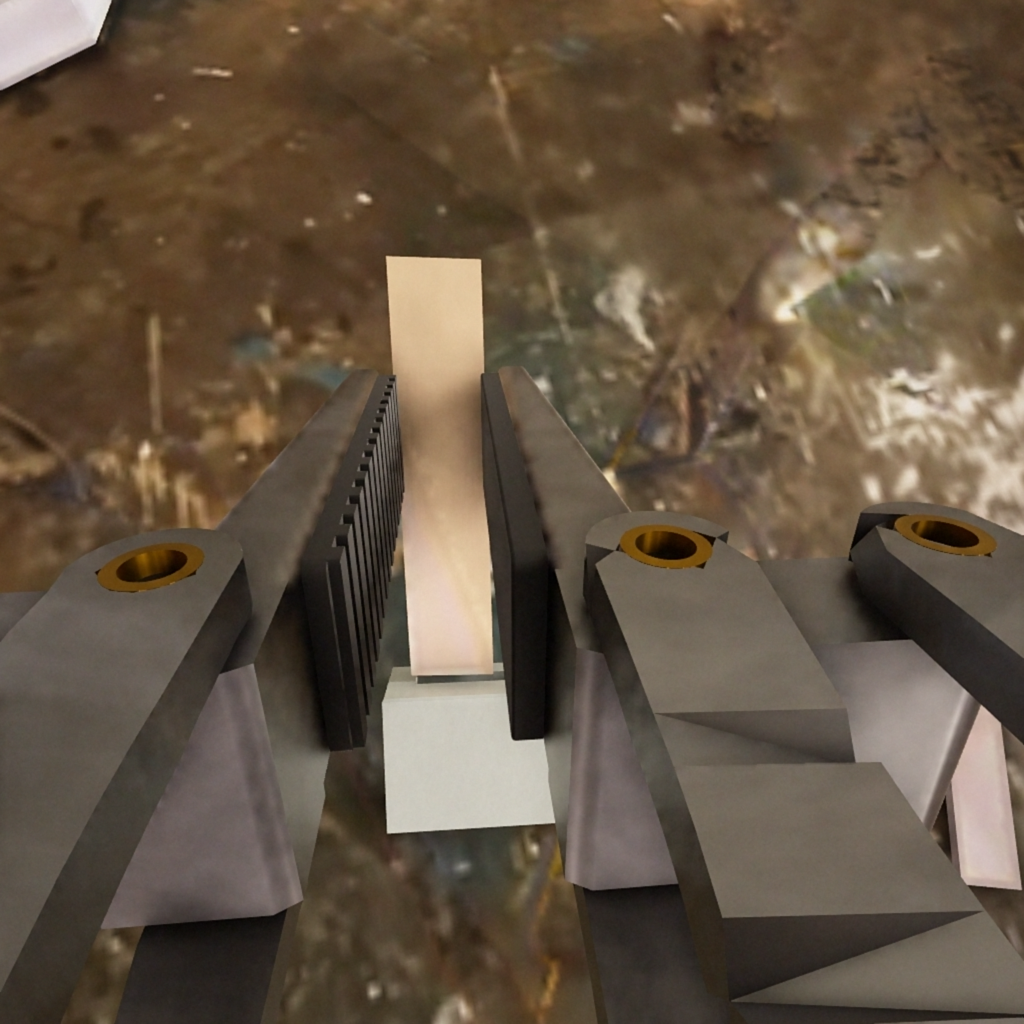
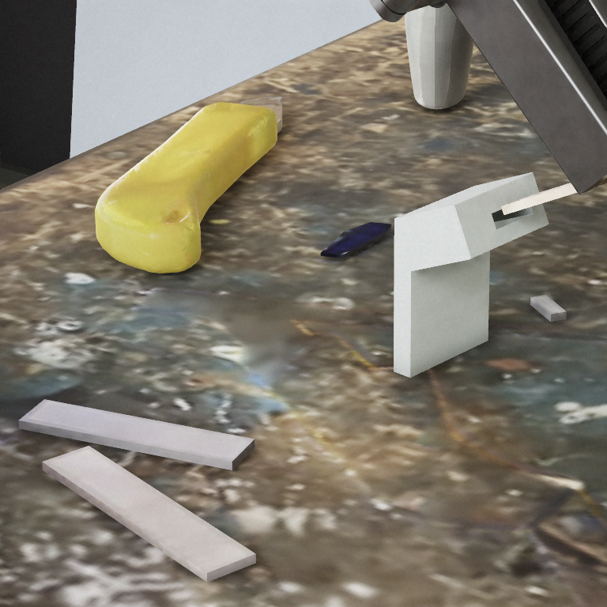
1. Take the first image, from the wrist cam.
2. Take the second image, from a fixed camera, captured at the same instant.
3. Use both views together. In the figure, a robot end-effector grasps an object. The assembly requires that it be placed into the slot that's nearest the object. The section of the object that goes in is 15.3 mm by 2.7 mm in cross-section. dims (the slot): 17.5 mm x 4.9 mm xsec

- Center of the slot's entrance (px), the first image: (462,677)
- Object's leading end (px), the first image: (452,672)
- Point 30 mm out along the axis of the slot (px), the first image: (458,521)
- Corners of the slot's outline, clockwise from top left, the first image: (417,674), (507,670), (509,679), (415,684)
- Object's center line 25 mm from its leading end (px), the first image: (447,542)
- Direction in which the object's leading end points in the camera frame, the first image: [0.02, 0.98, 0.17]
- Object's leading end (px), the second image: (518,204)
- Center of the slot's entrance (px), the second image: (512,213)
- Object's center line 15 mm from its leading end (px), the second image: (555,193)
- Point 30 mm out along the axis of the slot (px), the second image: (588,196)
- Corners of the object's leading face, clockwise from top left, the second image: (501,206), (533,194), (536,203), (504,215)
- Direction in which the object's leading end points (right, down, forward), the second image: [-0.64, 0.19, 0.74]
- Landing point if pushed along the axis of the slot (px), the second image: (514,205)
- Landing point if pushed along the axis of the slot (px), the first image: (453,681)
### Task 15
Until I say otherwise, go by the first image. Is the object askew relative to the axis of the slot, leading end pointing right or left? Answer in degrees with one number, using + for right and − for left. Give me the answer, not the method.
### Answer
1
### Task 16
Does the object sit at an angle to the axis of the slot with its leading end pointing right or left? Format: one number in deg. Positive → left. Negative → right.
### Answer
-1
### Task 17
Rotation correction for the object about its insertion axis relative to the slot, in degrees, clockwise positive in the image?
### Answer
-2
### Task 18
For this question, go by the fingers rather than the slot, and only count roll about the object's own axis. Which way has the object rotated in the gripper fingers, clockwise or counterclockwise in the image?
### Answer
Clockwise
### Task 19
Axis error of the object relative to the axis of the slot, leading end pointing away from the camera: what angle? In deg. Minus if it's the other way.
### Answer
3
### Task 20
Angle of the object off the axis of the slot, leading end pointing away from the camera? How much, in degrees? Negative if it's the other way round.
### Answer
3
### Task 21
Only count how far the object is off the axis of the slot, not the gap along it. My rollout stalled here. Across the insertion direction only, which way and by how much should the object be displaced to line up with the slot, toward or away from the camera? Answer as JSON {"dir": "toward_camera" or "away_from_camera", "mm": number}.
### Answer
{"dir": "away_from_camera", "mm": 2}
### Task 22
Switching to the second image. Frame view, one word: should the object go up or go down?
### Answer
down
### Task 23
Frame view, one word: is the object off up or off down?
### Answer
up
